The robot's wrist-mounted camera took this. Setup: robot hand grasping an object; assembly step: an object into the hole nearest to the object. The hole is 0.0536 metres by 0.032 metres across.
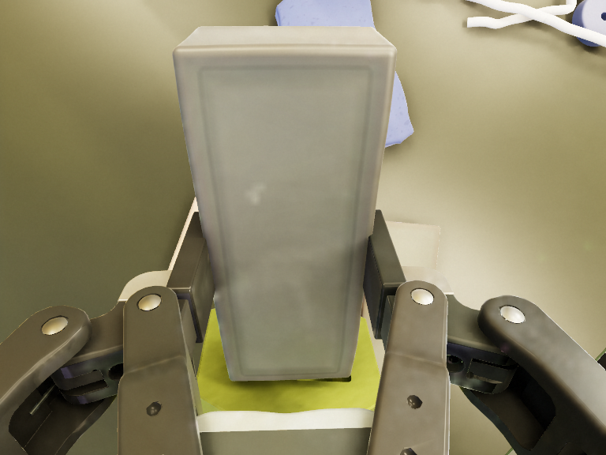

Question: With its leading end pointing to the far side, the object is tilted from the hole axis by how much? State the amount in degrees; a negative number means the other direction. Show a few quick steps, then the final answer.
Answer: Leading end at (290, 351)
50 mm back along its center line: (289, 266)
If it were straight, that would be at (305, 262)
The difference has a component of 5.9 px to the near side
At about 1.69 px/mm, that's 5.9 / 1.69 = 3.5 mm
Its rear end leans asin(3.5 / 50) = 4° that way, so its leading end points to the far side
Answer: 4
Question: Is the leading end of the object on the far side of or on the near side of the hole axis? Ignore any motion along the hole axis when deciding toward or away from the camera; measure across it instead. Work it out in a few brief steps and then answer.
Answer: Leading end at (290, 351), hole at (291, 350)
Gap along the axis ≈ 8.8 mm
Pushed straight in, it lands at (287, 364)
Its miss has a component of 14.3 px to the near side
Scale that way ≈ 1.78 px/mm
Offset = 14.3 / 1.78 = 8.0 mm
Answer: near side
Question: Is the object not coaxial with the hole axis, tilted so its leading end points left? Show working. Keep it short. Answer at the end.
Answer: Leading end at (290, 351)
50 mm back along its center line: (289, 266)
If it were straight, that would be at (305, 262)
The difference has a component of 15.6 px left
At about 2.72 px/mm, that's 15.6 / 2.72 = 5.7 mm
Its rear end leans asin(5.7 / 50) = 7° that way, so its leading end points right
Answer: no
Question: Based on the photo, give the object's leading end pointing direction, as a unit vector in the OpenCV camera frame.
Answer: [-0.01, 0.81, 0.59]
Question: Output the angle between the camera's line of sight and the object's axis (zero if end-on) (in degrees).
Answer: 36°
